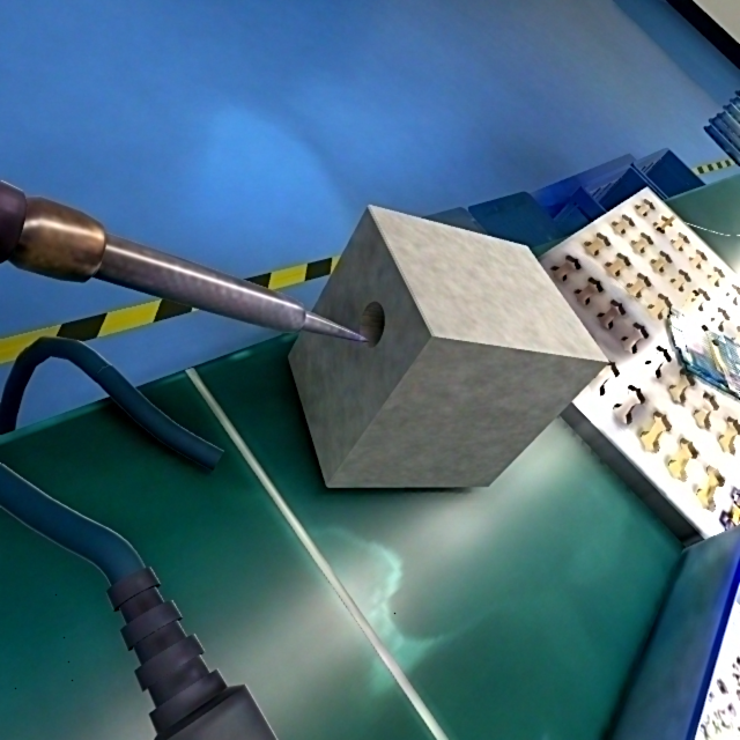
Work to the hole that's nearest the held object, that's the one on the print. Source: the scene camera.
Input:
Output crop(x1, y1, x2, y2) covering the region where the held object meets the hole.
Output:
crop(280, 270, 410, 400)
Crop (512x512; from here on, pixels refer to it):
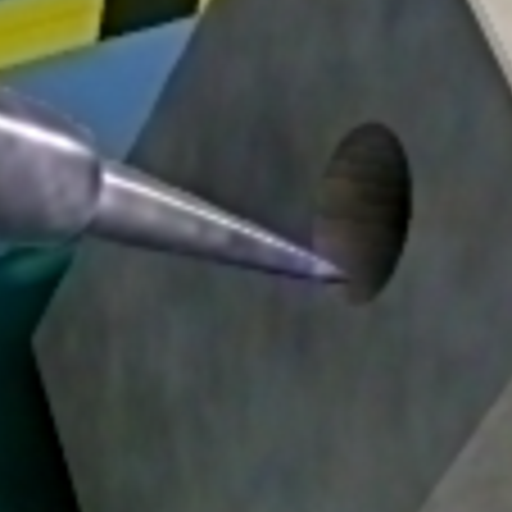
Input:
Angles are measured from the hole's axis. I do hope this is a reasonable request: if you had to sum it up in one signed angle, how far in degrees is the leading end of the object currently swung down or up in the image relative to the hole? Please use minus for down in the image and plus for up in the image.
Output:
-8°
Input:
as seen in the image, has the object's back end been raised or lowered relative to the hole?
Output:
it's been raised.
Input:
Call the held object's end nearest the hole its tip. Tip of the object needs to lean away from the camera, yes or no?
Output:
No
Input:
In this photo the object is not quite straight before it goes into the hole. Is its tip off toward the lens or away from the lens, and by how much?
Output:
Away from the lens, 10°
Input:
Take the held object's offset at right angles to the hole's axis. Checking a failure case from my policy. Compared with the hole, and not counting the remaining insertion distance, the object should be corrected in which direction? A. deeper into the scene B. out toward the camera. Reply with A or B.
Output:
A
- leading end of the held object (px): [346, 278]
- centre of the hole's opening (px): [361, 214]
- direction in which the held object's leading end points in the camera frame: [0.72, 0.20, 0.66]
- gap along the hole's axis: 1.9 mm
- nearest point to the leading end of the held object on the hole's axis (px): [335, 210]
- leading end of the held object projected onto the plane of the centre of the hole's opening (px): [372, 282]
